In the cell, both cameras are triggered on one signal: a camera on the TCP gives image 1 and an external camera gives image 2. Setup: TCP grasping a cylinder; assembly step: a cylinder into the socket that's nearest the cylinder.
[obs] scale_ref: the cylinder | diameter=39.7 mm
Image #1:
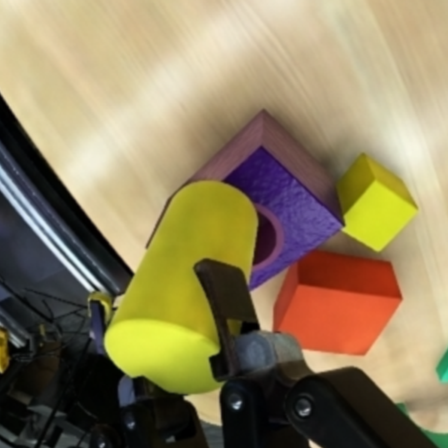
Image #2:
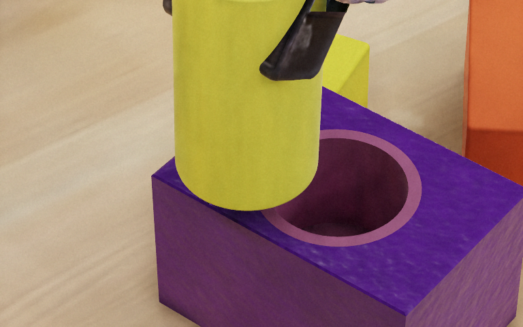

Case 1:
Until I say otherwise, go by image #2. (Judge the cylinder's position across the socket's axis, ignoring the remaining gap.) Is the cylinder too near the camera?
Yes
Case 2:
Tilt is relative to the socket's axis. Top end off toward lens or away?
toward
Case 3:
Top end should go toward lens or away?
away
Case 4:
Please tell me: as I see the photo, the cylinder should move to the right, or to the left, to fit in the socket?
To the right
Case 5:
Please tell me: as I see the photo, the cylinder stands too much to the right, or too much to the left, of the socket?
Too much to the left
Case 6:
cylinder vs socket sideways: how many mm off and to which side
25.7 mm, left
